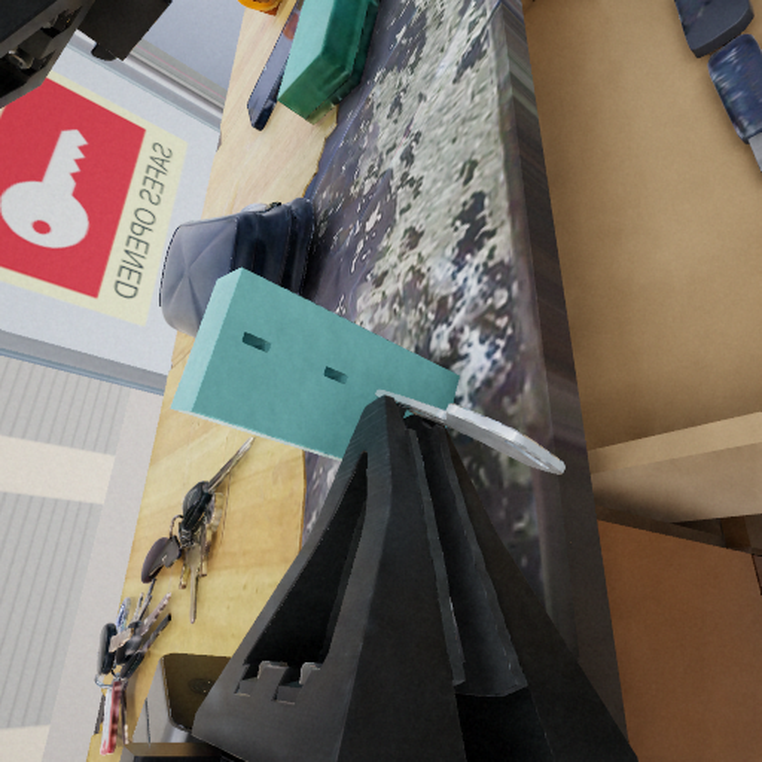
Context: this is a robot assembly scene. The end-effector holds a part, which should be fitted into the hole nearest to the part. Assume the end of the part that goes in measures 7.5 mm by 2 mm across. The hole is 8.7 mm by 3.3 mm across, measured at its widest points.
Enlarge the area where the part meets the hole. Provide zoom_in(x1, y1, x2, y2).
zoom_in(290, 330, 460, 500)
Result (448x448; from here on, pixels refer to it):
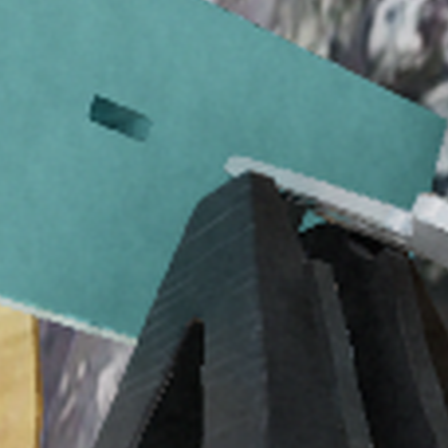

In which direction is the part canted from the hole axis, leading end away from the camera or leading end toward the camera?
away

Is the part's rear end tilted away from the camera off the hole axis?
no

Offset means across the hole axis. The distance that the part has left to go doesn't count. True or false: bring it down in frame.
False

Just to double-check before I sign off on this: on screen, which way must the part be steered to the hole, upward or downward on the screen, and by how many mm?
Upward, 5.7 mm

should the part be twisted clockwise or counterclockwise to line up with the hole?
counterclockwise

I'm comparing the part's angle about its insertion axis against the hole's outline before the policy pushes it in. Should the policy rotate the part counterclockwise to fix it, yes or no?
Yes.

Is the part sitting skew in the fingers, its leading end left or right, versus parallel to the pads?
left

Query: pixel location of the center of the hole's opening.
(120, 119)

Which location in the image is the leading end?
(233, 168)

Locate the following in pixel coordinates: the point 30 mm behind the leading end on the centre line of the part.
(397, 229)

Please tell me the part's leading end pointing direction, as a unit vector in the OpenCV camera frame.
[-0.48, -0.15, 0.86]

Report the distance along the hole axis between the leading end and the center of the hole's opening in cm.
2.44 cm

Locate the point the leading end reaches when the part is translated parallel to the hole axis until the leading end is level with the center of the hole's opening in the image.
(117, 166)

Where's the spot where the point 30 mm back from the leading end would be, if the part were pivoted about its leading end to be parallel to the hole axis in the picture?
(429, 173)
